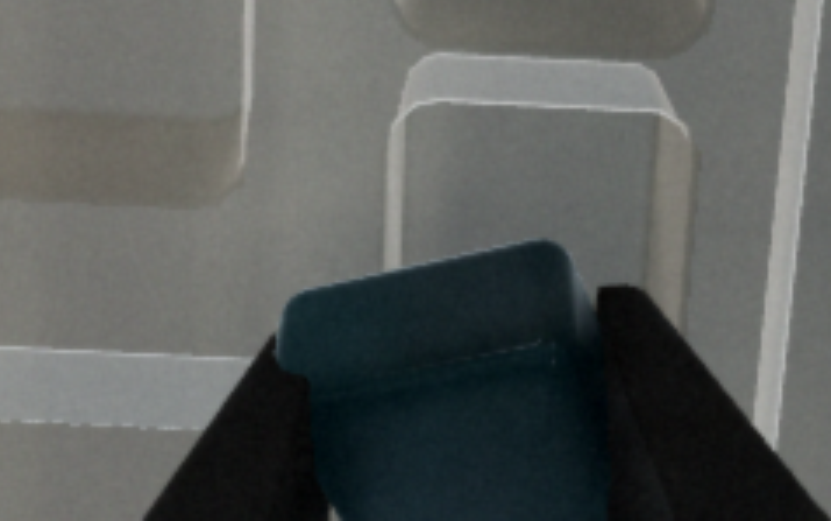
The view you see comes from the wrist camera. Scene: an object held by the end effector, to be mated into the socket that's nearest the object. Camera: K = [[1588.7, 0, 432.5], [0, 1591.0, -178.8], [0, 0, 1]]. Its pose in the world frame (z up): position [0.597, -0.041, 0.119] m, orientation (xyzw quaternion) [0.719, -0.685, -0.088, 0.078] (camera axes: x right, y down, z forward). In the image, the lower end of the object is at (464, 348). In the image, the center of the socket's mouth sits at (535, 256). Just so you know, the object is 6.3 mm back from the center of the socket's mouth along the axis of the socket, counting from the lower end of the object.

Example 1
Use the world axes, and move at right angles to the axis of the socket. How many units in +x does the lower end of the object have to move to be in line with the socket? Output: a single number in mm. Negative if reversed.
4
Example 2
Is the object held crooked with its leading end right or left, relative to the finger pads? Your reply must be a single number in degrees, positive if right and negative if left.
2
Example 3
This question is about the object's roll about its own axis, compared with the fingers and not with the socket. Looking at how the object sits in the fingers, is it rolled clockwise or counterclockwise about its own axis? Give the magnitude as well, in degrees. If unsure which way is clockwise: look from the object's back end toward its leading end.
18 deg counterclockwise
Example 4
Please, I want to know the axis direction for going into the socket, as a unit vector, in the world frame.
[0.00, 0.00, -1.00]
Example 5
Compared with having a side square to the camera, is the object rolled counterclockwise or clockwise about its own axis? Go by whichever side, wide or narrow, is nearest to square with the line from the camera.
Counterclockwise
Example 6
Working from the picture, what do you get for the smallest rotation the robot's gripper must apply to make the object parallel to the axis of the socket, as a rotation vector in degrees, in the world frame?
[0, 19, 0]
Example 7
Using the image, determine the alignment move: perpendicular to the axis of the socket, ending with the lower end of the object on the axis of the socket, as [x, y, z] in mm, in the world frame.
[3.9, -4.9, 0.0]
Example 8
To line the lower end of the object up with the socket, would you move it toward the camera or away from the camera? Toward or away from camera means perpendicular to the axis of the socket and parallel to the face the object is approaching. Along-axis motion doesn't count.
Toward
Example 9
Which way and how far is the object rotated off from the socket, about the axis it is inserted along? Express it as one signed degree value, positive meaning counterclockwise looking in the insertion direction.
+21°
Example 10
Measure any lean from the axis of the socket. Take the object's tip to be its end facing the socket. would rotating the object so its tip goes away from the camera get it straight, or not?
yes
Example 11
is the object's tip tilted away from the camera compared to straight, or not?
no
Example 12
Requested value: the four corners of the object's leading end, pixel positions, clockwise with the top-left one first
(276, 283), (561, 219), (643, 411), (379, 463)
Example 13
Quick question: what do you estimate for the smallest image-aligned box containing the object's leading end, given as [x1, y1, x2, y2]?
[276, 219, 643, 463]
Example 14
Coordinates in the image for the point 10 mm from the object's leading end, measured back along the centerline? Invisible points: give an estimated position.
(462, 475)
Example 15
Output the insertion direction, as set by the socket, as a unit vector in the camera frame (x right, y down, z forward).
[0.02, -0.23, 0.97]
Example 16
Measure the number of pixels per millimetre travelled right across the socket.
13.7
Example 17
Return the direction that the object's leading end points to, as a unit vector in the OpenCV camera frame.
[0.03, -0.53, 0.85]
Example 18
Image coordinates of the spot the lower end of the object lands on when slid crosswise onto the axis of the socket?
(539, 301)
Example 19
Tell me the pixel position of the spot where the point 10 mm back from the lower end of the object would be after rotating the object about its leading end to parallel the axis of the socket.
(464, 436)
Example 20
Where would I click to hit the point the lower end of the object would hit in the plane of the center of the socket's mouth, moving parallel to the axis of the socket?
(464, 301)
